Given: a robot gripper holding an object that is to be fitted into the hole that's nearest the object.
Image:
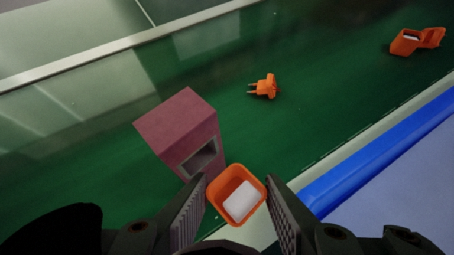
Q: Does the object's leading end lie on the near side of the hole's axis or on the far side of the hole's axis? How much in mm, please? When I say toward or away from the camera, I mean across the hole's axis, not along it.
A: Hard to tell from this view: somewhere between 14 mm to the near side and 4 mm to the near side. I'd look again from closer, or from another side.
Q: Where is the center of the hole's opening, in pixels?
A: (201, 158)
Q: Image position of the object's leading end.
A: (221, 180)
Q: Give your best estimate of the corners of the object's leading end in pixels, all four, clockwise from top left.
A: (204, 188), (233, 161), (234, 173), (211, 196)
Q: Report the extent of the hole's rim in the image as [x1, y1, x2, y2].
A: [181, 138, 217, 176]
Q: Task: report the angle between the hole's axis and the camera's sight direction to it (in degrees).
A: 67°
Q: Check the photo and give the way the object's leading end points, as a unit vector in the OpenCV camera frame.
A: [-0.68, -0.61, 0.41]
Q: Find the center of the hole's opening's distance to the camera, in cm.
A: 16.4 cm
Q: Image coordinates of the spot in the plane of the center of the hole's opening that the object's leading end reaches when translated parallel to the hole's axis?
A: (198, 154)
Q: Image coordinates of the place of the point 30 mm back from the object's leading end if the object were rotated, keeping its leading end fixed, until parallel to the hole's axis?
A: (249, 210)
